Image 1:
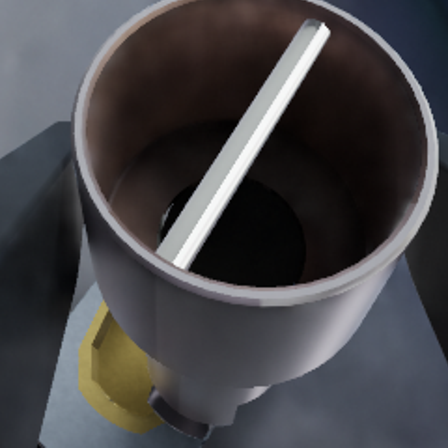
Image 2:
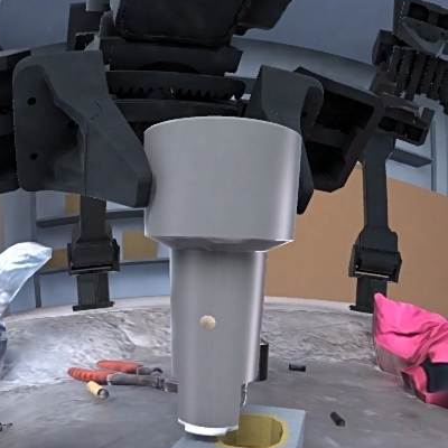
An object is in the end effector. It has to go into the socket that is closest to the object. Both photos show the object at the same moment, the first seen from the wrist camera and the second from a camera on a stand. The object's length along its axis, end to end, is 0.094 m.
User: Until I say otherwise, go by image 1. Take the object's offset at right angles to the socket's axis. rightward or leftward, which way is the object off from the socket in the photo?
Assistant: rightward

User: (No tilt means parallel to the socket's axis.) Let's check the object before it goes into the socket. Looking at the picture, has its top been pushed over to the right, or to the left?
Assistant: Right

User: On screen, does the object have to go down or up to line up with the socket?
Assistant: Up

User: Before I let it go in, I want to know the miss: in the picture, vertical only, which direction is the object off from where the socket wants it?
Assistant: Down

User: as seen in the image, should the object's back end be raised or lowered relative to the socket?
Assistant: it should be lowered.

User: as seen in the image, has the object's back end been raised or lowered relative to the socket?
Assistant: it's been raised.
